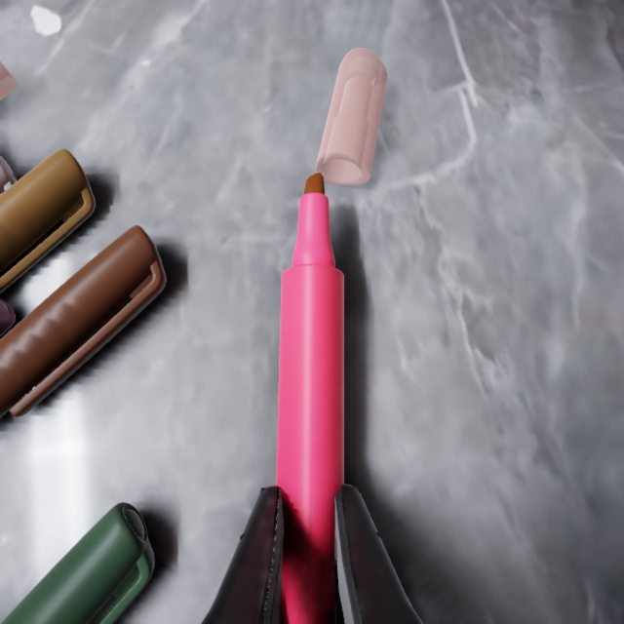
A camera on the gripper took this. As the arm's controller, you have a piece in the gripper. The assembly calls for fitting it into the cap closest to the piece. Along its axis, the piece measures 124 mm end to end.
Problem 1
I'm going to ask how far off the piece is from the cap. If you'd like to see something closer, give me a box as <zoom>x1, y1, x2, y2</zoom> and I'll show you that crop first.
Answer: <zoom>210, 90, 470, 350</zoom>
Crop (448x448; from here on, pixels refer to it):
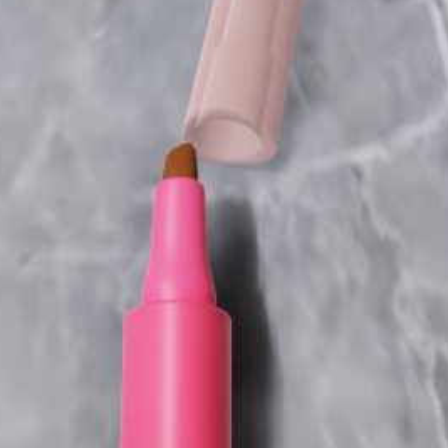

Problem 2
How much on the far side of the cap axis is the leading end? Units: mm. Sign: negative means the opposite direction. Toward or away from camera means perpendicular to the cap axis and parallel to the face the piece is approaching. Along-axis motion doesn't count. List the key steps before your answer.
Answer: Leading end at [183, 141], cap at [226, 140]
Gap along the axis ≈ 7.6 mm
Pushed straight in, it lands at [193, 98]
Its miss has a component of 34.2 px toward the camera
Scale that way ≈ 3.81 px/mm
Offset = 34.2 / 3.81 = 9.0 mm
Final answer: -9.0

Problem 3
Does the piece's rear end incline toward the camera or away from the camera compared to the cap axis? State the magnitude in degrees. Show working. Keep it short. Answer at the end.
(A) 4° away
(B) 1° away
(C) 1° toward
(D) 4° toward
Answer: If it were straight, the piece would be seen about 58° from end-on
It's seen about 62° from end-on
Its rear end leans 62 - 58 = 4° away from the camera, so its leading end points toward the camera
Final answer: A

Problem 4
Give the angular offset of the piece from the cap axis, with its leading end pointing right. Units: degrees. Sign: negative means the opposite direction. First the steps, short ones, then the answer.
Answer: Leading end at [183, 141]
30 mm back along its center line: [181, 339]
If it were straight, that would be at [141, 330]
The difference has a component of 40.9 px right
At about 7.2 px/mm, that's 40.9 / 7.2 = 5.7 mm
Its rear end leans asin(5.7 / 30) = 11° that way, so its leading end points left
Final answer: -11

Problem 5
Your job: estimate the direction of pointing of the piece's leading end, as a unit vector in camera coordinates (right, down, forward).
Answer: [0.01, -0.98, 0.18]

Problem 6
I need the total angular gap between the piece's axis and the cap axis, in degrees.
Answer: 12
